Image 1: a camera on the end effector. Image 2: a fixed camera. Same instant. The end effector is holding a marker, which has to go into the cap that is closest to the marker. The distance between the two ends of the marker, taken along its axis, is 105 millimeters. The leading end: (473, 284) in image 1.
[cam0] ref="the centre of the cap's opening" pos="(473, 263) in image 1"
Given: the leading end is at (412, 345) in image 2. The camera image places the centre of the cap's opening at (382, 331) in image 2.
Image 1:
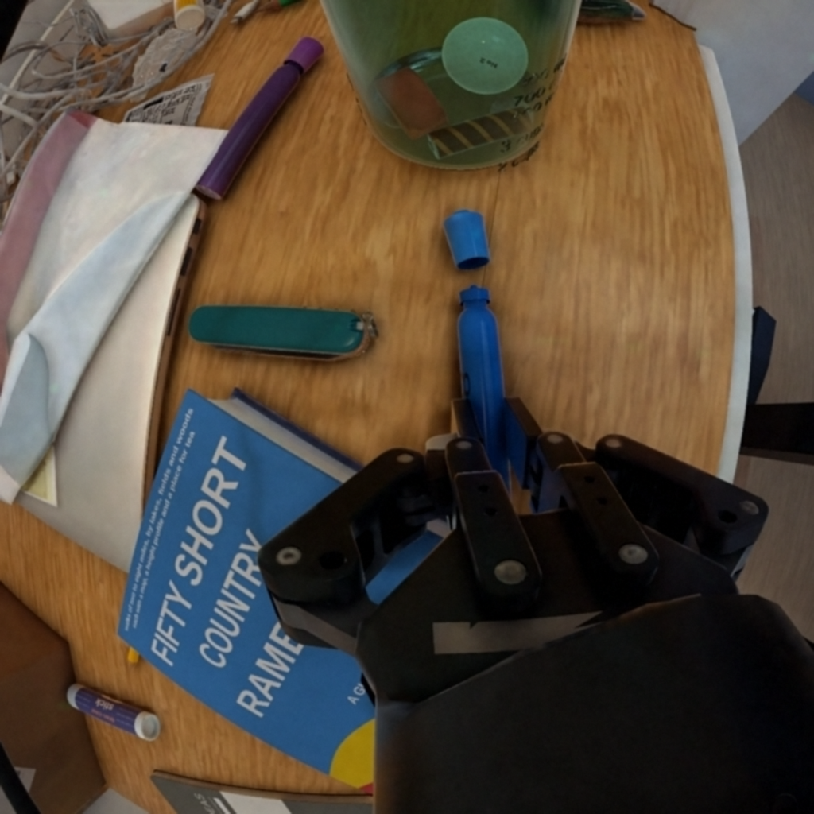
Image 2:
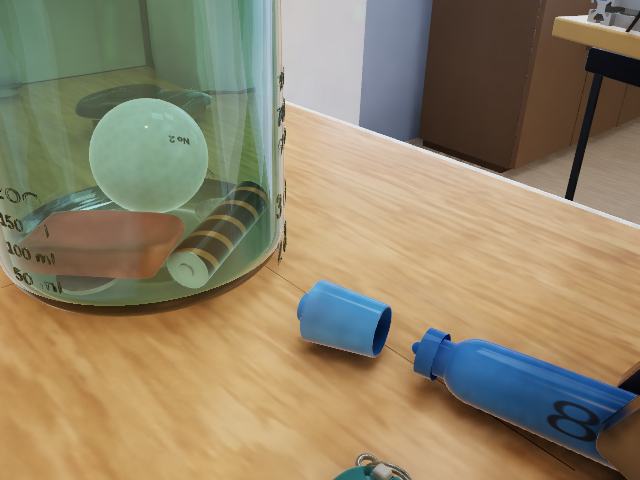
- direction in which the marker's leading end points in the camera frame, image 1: [-0.07, -1.00, 0.02]
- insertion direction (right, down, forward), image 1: [-0.17, -0.98, 0.03]
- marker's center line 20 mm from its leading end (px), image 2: (483, 374)
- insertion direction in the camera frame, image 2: [-0.89, -0.24, 0.39]
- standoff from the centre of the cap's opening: 9.5 mm
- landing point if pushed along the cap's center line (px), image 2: (379, 335)
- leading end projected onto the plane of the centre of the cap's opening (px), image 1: (468, 264)
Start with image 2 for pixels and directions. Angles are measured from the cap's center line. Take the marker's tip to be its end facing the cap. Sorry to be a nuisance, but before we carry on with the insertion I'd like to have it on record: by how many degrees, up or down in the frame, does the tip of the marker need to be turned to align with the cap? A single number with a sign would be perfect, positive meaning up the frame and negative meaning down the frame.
-4°
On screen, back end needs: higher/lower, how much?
Higher, 4°
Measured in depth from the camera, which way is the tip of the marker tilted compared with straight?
Away from the camera
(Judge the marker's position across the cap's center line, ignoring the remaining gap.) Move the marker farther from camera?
Yes
